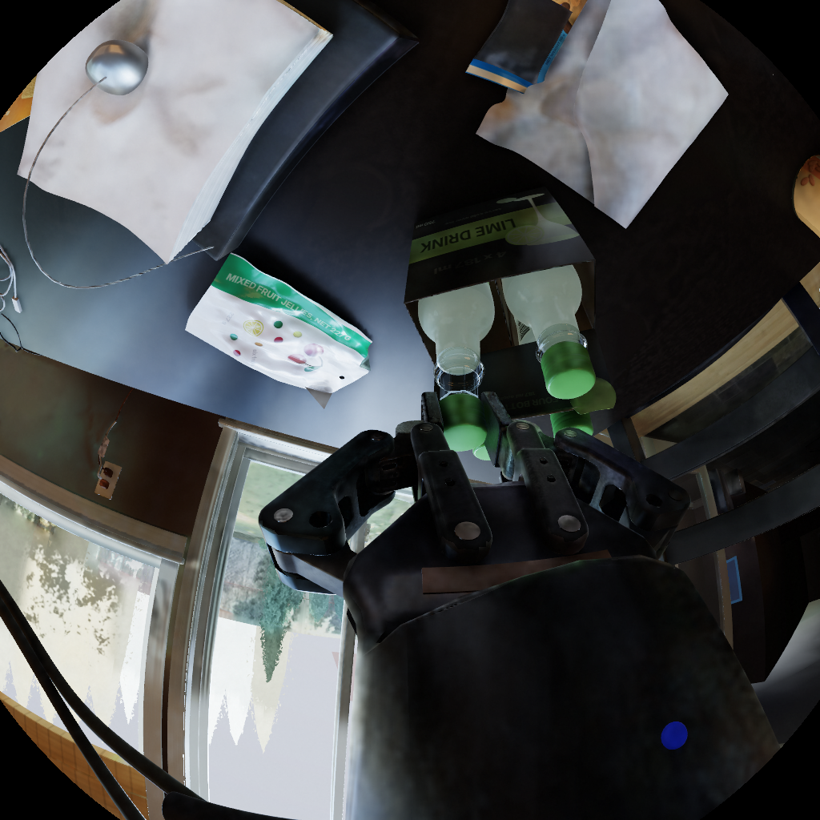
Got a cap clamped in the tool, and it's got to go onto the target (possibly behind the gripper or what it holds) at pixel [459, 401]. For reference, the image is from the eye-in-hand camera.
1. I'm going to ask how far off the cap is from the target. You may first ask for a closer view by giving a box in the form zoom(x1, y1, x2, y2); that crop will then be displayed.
zoom(400, 370, 500, 470)
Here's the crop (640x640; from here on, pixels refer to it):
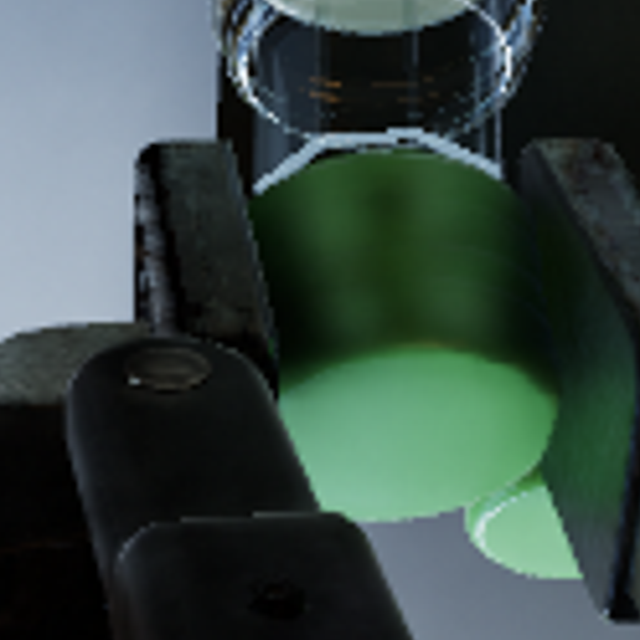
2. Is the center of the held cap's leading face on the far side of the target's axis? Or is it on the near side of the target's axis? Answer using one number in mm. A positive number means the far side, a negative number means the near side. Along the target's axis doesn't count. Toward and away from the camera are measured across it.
0
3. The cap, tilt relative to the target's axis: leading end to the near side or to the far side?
Far side
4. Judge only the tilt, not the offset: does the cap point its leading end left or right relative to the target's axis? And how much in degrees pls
Left, 5°
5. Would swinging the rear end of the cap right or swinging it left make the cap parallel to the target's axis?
Left
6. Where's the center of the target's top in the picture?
[382, 203]
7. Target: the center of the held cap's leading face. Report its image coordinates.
[375, 251]
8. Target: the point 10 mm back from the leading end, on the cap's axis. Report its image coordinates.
[389, 355]
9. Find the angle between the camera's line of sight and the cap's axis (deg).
52°
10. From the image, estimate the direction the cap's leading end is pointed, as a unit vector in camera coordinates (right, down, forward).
[-0.01, -0.79, 0.62]
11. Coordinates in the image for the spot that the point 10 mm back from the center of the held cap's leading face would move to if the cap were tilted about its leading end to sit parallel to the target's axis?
[378, 360]
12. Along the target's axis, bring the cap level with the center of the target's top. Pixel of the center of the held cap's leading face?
[374, 204]
